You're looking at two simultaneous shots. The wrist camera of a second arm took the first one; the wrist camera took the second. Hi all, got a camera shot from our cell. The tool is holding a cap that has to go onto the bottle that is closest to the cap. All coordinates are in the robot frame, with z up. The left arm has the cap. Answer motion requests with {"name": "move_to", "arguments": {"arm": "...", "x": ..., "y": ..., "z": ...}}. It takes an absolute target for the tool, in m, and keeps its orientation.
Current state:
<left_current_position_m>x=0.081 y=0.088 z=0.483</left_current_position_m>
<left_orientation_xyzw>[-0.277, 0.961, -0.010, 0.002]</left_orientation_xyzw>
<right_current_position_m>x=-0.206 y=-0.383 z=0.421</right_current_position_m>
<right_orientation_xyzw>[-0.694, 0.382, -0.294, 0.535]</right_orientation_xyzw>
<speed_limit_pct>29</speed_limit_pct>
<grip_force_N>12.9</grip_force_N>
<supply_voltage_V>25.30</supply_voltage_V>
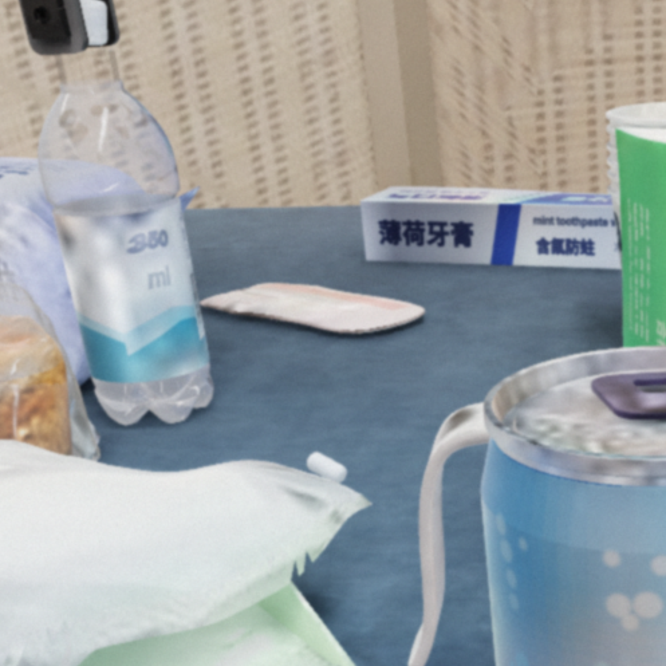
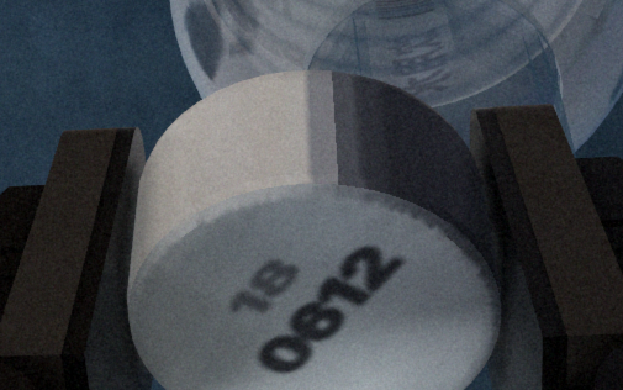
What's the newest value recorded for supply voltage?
25.30 V

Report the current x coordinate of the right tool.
-0.206 m

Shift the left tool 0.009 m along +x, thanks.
{"name": "move_to", "arguments": {"arm": "left", "x": 0.090, "y": 0.088, "z": 0.483}}

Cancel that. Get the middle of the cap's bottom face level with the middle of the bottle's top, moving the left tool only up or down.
{"name": "move_to", "arguments": {"arm": "left", "x": 0.081, "y": 0.088, "z": 0.477}}
